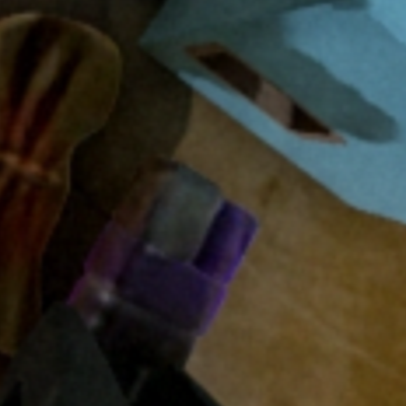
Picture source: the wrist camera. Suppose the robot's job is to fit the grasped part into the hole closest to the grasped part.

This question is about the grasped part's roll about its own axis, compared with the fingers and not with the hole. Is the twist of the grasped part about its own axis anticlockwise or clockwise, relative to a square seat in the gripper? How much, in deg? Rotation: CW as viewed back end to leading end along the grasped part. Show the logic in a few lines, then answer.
Across its leading end, its midline runs from (162, 153) to (246, 206)
Square in the fingers, that would run from (157, 151) to (252, 209)
So it's rolled about 11° clockwise
=> clockwise, 11°

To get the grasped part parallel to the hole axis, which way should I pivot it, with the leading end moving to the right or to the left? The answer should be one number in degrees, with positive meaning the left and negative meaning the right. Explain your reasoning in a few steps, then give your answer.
Leading end at (206, 180)
30 mm back along its center line: (122, 338)
If it were straight, that would be at (110, 330)
The difference has a component of 14.1 px to the right
At about 6.15 px/mm, that's 14.1 / 6.15 = 2.3 mm
Its back end leans asin(2.3 / 30) = 4° that way, so its leading end points to the left
=> -4

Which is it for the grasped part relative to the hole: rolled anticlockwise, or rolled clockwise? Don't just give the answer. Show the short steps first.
Across its leading end, its midline runs from (162, 153) to (246, 206)
Matched to the hole, that would run from (157, 151) to (253, 209)
So it's rolled about 12° clockwise
=> clockwise
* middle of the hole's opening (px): (261, 94)
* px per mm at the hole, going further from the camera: 1.6
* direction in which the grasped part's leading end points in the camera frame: [0.49, -0.86, 0.14]
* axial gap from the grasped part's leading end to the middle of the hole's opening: 17.2 mm
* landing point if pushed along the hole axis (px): (258, 99)
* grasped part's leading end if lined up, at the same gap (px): (207, 179)
